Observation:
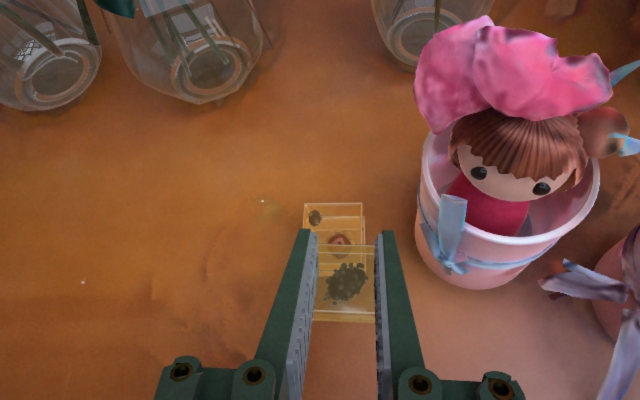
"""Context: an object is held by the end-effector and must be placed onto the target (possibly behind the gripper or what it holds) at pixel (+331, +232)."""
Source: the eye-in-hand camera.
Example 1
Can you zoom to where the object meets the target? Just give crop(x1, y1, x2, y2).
crop(180, 80, 500, 400)
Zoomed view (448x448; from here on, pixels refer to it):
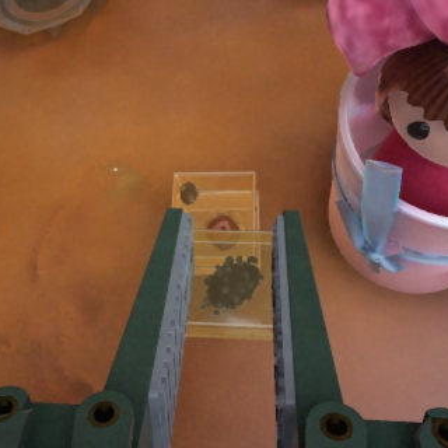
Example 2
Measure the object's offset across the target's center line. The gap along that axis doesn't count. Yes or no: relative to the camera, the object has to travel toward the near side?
No
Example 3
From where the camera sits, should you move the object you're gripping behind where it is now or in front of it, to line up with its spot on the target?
Behind
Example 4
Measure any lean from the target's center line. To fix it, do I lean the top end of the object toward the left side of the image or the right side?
Left side
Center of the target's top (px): (212, 213)
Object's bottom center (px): (232, 288)
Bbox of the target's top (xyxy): [167, 170, 256, 259]
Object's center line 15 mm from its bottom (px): (231, 276)
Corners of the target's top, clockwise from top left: (173, 171), (256, 170), (255, 259), (167, 258)
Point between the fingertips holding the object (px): (232, 246)
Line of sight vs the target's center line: 20°
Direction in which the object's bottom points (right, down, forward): [0.08, 0.42, 0.90]
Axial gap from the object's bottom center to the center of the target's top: 2.0 mm
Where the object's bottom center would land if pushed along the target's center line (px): (233, 290)
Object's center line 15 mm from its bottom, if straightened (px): (228, 278)
